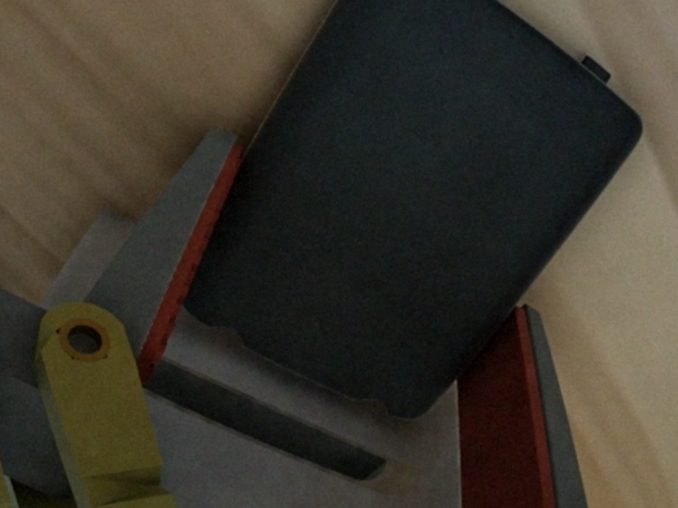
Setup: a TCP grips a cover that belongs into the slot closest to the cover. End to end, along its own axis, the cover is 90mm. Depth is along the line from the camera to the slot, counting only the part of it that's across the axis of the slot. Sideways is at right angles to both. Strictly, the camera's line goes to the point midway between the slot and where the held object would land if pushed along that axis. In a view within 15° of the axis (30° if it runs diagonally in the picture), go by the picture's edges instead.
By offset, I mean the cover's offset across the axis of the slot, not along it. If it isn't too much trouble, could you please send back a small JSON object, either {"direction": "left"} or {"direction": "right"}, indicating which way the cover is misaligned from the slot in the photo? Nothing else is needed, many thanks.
{"direction": "right"}
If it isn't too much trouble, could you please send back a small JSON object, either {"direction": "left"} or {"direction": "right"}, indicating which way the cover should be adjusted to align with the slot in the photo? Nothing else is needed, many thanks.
{"direction": "left"}
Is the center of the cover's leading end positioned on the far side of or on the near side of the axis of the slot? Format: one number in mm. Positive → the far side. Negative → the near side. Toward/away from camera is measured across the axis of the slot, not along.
+18.1
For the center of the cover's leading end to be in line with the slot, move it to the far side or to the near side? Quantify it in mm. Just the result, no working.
near side, 18.1 mm
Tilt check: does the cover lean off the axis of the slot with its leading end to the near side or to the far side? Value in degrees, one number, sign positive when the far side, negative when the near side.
-14
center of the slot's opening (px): (246, 416)
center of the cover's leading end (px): (298, 372)
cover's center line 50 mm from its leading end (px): (427, 184)
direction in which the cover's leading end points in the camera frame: [-0.50, 0.73, 0.46]
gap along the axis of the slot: 2.0 mm
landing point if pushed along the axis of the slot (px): (294, 377)
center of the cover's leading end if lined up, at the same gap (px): (250, 410)
